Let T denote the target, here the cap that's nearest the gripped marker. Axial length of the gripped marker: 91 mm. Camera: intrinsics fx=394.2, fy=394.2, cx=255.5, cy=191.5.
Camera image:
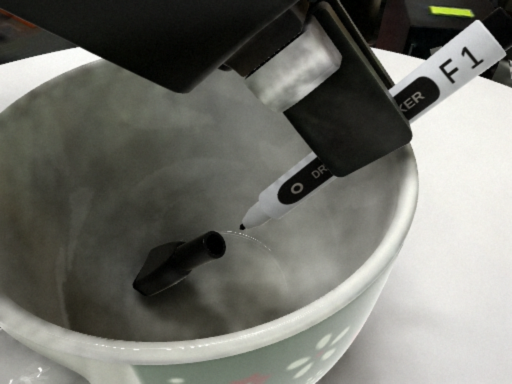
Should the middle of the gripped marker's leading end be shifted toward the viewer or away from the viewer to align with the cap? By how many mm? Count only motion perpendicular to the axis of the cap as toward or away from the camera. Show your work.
Leading end at (239, 229), cap at (215, 244)
Gap along the axis ≈ 12.1 mm
Pushed straight in, it lands at (217, 239)
Its miss has a component of 3.9 px away from the viewer
Scale that way ≈ 2.13 px/mm
Offset = 3.9 / 2.13 = 1.8 mm
=> 1.8 mm toward
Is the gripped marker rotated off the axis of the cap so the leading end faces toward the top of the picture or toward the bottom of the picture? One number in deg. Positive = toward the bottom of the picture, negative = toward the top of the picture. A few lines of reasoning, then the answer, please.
Leading end at (239, 229)
50 mm back along its center line: (355, 140)
If it were straight, that would be at (367, 170)
The difference has a component of 32.2 px toward the top of the picture
At about 3.84 px/mm, that's 32.2 / 3.84 = 8.4 mm
Its back end leans asin(8.4 / 50) = 10° that way, so its leading end points toward the bottom of the picture
=> 10
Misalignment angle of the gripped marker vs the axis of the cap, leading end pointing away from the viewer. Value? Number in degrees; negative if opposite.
-4
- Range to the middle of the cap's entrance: 14.1 cm
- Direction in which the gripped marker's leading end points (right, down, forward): [-0.64, 0.52, 0.56]
